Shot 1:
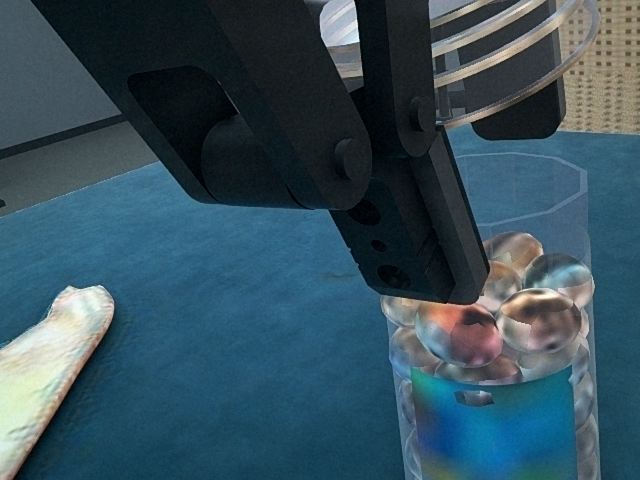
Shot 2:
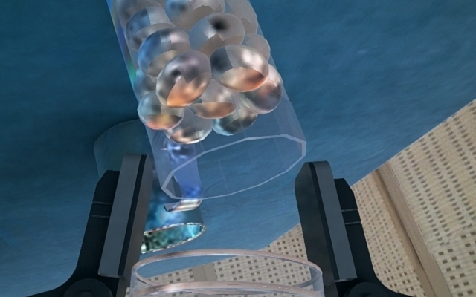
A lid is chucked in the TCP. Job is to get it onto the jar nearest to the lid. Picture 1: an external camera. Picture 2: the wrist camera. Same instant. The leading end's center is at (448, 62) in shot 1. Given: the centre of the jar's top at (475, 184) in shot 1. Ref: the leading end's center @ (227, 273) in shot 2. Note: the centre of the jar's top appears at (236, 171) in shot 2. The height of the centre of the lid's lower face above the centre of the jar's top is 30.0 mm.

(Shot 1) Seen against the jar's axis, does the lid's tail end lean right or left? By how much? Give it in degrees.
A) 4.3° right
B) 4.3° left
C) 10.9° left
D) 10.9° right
C
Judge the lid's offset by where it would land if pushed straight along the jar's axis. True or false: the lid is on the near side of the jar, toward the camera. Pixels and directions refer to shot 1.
True
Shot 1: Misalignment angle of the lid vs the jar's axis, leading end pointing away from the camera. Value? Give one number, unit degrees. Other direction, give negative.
14.1
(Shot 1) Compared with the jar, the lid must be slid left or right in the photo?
Right
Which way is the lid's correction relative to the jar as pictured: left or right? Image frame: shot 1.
Right
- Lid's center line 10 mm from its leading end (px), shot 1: (433, 14)
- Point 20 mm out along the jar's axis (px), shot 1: (468, 99)
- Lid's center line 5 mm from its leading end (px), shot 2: (226, 291)
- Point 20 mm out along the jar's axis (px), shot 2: (254, 230)
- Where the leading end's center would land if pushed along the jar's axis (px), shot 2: (201, 180)
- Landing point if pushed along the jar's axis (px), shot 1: (460, 203)
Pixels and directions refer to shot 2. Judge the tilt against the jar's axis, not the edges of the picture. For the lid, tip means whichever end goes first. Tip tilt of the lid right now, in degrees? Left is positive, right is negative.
-16.3°
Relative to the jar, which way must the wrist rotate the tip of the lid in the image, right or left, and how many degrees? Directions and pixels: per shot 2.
Left, 16.3 degrees
